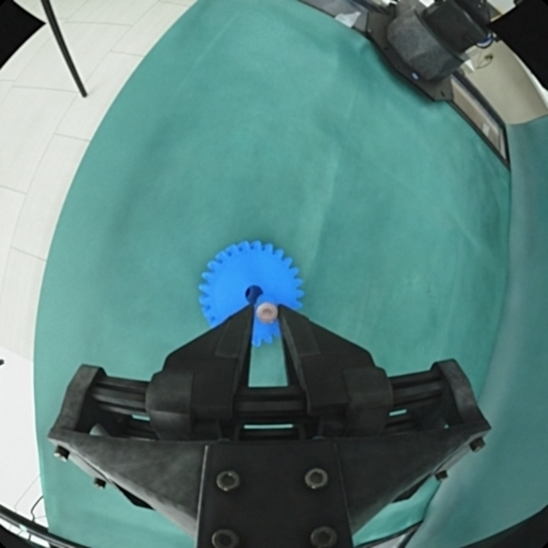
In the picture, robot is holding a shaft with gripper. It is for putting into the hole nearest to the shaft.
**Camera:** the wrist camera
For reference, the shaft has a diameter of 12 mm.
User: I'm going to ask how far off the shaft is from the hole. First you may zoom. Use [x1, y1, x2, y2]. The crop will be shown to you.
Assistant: [220, 260, 320, 360]
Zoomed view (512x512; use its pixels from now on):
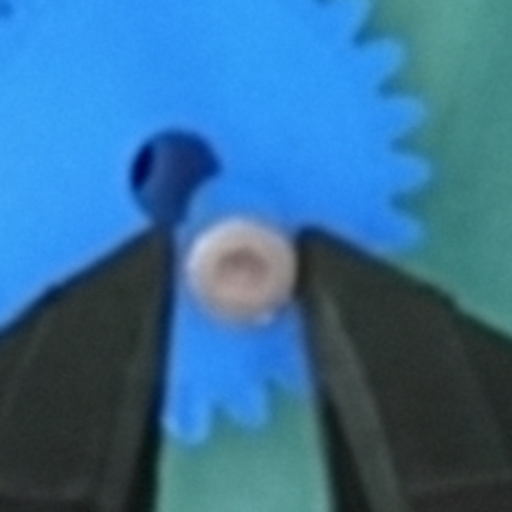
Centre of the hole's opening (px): (177, 177)
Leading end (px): (231, 215)
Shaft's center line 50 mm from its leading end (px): (243, 273)
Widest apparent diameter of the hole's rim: 92 px
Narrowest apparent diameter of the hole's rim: 89 px
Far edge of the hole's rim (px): (219, 191)
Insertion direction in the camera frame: [-0.31, 0.00, 0.95]
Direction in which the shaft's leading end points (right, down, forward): [-0.06, -0.02, 1.00]
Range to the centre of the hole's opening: 19.9 cm
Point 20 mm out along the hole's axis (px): (213, 188)

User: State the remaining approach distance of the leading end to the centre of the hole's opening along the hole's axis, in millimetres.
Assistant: Unclear when looking along the axis: roughly 0 to 14 mm. A side view would settle it.
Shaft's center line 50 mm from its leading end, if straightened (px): (361, 260)
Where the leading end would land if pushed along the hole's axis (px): (215, 209)

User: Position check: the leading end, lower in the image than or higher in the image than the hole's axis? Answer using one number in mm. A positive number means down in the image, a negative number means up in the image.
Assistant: 2.8

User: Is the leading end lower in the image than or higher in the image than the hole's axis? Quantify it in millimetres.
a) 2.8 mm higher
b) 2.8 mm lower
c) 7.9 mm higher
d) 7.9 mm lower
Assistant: b

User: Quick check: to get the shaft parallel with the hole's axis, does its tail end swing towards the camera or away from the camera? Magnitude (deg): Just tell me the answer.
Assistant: Away, 14°

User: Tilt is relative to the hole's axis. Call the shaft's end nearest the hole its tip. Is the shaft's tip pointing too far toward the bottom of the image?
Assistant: No

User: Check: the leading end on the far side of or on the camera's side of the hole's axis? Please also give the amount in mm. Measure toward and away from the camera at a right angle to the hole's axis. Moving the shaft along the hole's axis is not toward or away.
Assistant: Far side, 7.1 mm

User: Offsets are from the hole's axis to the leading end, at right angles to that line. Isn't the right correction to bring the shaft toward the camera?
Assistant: Yes
